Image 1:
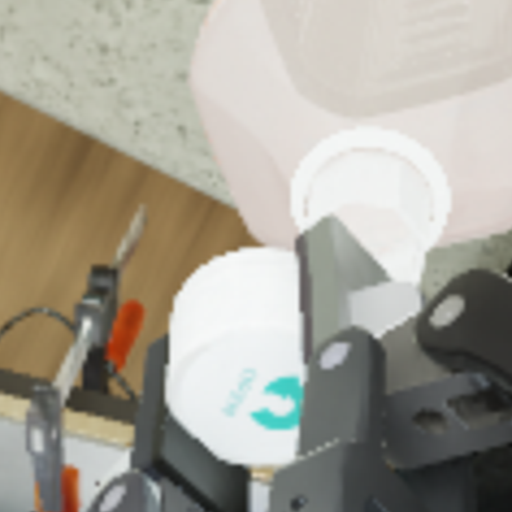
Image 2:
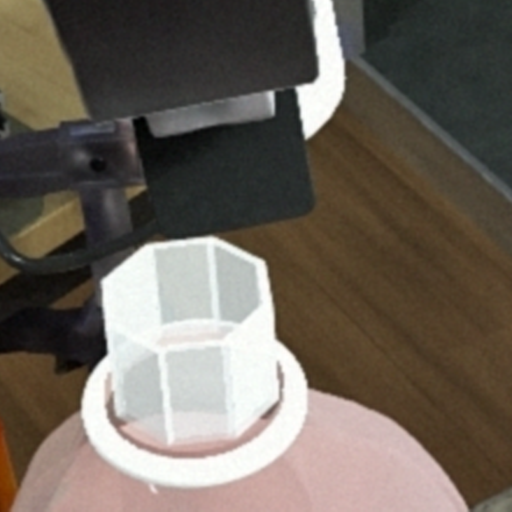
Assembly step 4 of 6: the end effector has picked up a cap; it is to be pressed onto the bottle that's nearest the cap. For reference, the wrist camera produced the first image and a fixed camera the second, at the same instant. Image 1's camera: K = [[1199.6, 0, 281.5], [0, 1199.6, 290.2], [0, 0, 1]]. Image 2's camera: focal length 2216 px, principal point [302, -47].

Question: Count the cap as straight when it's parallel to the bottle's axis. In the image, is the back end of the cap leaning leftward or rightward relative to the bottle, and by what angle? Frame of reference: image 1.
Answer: Rightward, 8°

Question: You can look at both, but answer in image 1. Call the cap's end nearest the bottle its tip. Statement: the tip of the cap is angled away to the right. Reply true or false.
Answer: false

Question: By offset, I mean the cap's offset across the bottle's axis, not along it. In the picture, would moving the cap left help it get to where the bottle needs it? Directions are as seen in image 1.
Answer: No

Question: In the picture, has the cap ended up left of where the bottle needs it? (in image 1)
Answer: Yes

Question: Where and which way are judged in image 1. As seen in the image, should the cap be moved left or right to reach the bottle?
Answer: Right

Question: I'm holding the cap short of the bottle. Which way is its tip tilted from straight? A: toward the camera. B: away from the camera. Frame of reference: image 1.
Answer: B

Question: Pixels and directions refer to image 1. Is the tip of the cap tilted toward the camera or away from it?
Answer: away

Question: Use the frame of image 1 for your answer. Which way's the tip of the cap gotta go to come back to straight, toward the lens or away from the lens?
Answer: Toward

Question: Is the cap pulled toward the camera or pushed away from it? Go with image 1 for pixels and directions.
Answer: pushed

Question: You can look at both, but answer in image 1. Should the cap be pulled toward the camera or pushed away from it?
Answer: pulled
